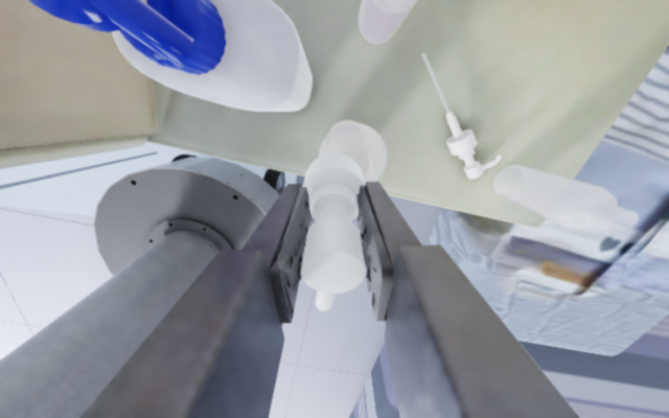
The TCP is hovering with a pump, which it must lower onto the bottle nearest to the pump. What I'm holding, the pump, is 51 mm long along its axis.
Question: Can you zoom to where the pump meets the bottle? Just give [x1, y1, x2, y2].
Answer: [180, 70, 420, 310]
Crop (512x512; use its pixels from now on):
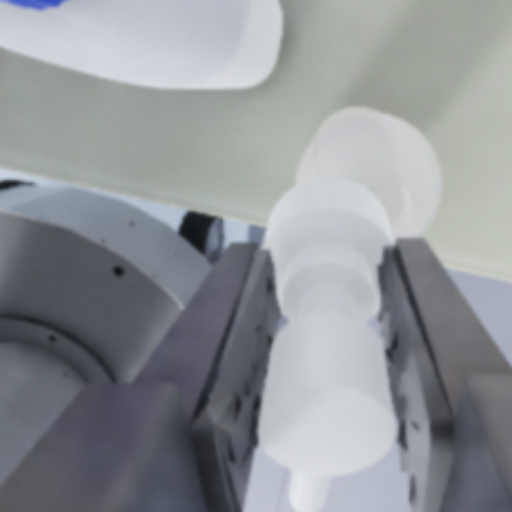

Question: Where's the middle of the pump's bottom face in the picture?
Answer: (329, 234)

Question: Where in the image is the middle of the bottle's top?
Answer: (371, 199)

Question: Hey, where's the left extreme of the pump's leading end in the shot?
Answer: (268, 234)

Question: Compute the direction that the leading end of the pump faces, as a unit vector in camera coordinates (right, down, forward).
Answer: [0.01, -0.59, 0.81]

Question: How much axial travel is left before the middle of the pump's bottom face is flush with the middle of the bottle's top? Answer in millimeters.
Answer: Can't tell exactly from nearly end-on: about 32 to 46 mm. A look from the side would settle it.

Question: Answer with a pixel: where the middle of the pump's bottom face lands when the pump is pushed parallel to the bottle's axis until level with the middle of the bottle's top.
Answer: (331, 196)

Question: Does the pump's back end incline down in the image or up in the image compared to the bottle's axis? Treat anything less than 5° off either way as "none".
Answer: Down
